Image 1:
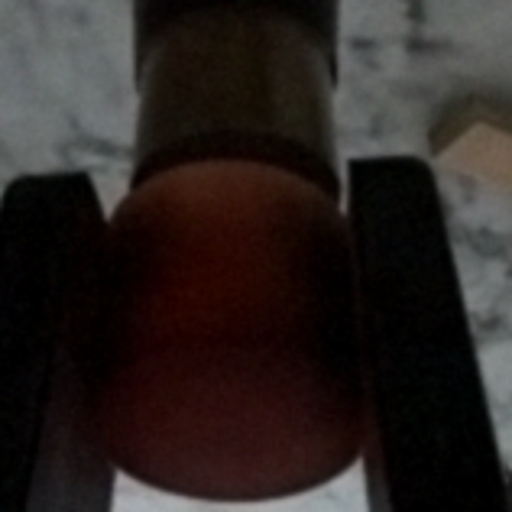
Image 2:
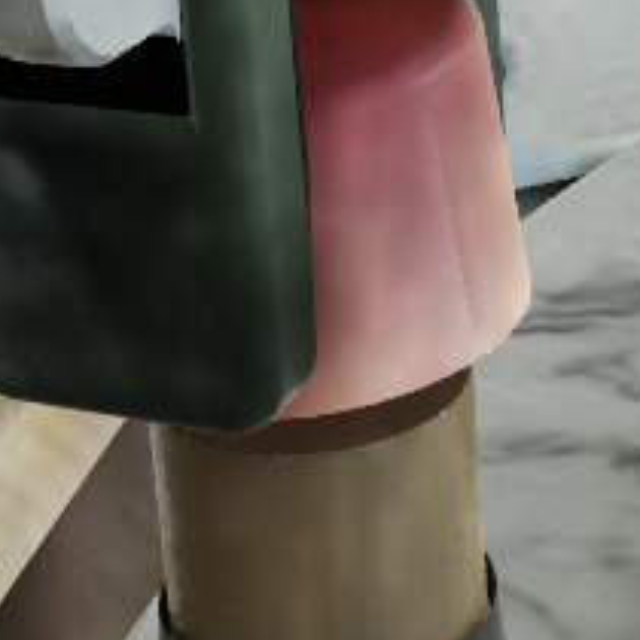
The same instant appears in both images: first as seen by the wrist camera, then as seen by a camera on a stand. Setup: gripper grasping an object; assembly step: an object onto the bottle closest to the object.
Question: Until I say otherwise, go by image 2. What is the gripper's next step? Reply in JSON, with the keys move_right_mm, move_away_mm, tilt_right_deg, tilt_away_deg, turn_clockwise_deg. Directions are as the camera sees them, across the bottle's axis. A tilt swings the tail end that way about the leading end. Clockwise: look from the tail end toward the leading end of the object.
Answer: {"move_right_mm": -2.1, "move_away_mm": 2.3, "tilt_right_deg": 8, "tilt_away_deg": -4, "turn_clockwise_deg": 0}
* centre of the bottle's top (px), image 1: (234, 202)
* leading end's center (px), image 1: (227, 255)
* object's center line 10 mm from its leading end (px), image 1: (223, 337)
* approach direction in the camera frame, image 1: [0.04, -0.76, 0.65]
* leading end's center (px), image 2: (339, 324)
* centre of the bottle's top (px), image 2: (309, 369)
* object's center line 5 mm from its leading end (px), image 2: (322, 253)
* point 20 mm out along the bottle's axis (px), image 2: (286, 87)
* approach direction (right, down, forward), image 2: [0.05, 0.91, 0.41]
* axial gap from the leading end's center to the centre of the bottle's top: 4 mm
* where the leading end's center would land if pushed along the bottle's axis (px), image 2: (343, 384)
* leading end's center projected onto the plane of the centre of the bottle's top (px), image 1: (227, 220)

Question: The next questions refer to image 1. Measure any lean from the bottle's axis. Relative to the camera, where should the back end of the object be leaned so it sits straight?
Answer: Away from the camera

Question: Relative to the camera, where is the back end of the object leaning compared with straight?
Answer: Toward the camera
